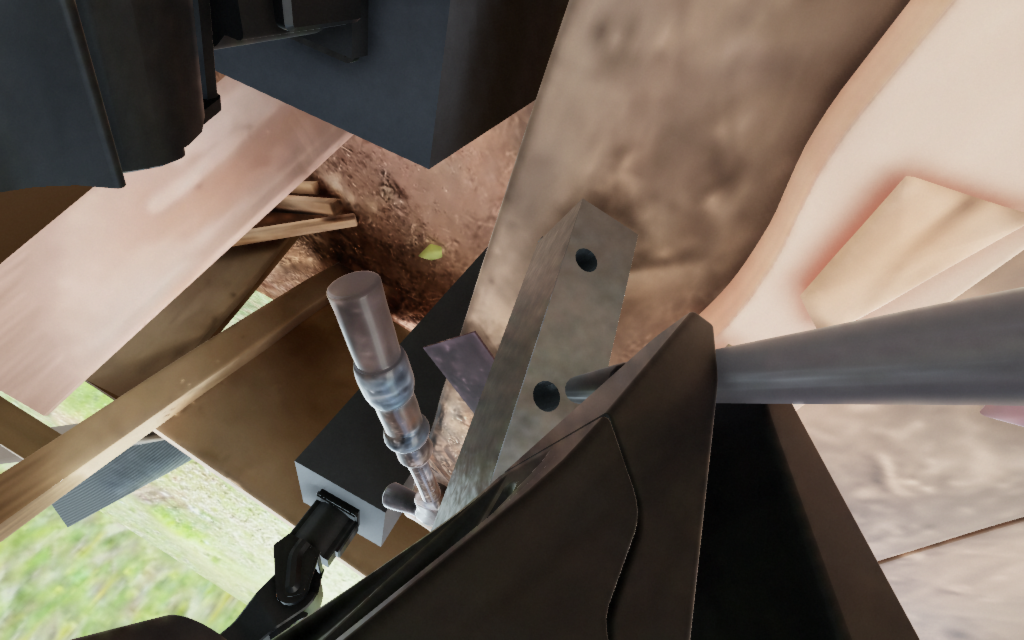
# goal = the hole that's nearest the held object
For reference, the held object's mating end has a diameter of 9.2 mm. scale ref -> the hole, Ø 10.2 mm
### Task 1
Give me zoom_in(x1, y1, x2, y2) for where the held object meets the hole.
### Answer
zoom_in(500, 320, 650, 470)
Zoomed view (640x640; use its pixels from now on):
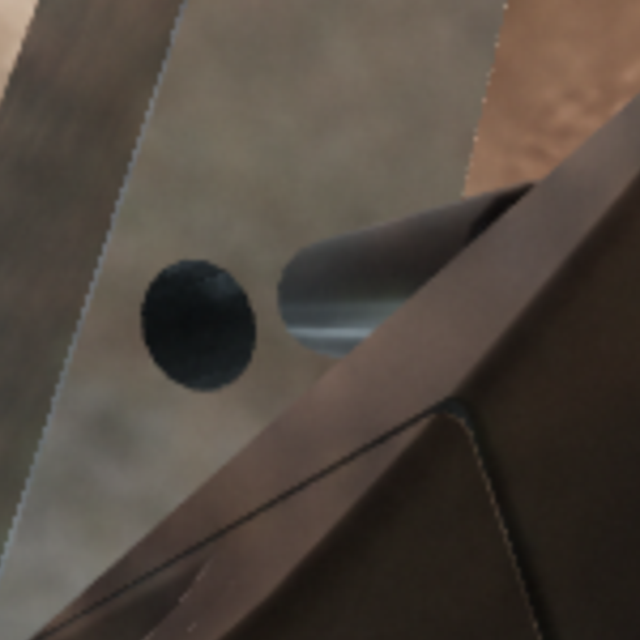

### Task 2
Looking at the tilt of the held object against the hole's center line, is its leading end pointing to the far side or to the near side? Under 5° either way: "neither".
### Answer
far side

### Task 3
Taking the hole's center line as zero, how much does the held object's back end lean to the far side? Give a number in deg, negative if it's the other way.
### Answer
-20

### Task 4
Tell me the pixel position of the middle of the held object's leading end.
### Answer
(328, 298)

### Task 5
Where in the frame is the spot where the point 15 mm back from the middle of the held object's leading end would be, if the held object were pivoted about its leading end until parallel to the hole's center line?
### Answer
(454, 257)

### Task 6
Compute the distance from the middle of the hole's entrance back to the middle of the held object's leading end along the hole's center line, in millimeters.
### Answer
13.1 mm

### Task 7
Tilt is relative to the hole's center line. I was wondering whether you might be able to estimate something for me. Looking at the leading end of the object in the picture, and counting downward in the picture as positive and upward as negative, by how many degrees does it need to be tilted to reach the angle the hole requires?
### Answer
+3°

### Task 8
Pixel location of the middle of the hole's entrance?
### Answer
(199, 324)

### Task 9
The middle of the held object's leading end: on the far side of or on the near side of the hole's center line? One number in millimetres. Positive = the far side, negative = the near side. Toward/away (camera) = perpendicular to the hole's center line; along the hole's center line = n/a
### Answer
3.2

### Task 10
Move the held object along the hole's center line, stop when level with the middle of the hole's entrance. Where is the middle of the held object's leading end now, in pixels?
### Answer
(236, 327)

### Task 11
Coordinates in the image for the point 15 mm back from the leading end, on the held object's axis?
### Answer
(389, 292)

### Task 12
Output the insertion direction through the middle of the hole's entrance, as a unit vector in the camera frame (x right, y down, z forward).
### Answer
[-0.43, 0.32, 0.85]

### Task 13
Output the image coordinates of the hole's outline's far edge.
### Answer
(252, 307)

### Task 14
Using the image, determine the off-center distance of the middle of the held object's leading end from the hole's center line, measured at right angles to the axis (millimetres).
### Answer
3.4 mm
